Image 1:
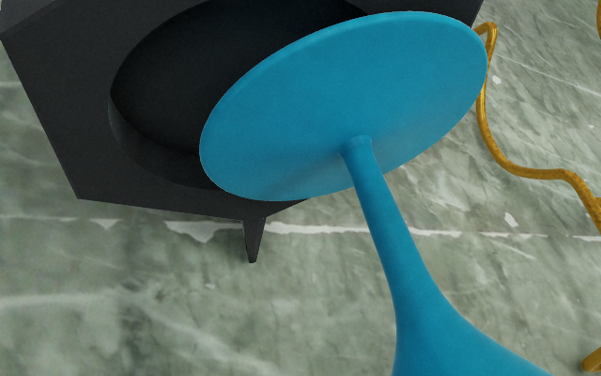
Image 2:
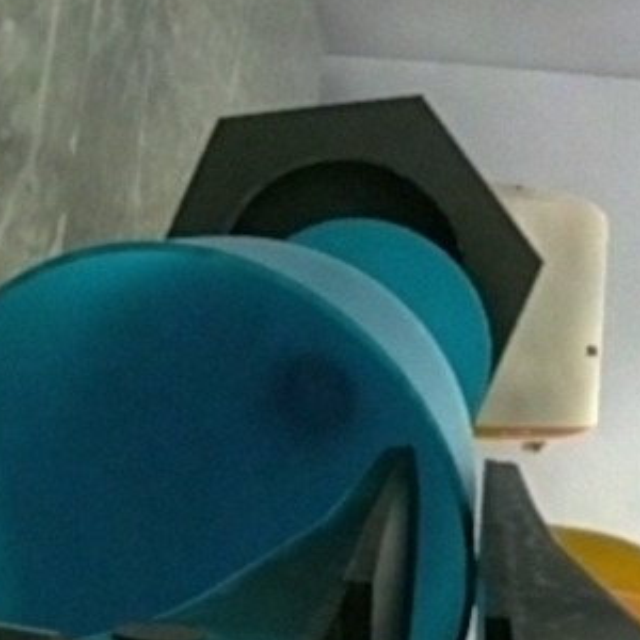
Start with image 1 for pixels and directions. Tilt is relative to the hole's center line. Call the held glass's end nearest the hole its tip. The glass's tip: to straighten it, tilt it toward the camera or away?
Away, by 7°.
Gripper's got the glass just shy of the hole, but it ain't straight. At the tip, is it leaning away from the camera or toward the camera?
Toward
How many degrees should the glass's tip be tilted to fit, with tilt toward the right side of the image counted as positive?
3°
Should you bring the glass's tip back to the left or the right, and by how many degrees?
The right, 3°
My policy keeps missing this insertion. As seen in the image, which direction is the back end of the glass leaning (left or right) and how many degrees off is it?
Right, 3 degrees
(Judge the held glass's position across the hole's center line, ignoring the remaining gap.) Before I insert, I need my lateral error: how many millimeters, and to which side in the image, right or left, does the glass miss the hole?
20.6 mm, right
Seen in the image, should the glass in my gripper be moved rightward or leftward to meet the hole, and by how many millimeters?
Leftward, 20.6 mm
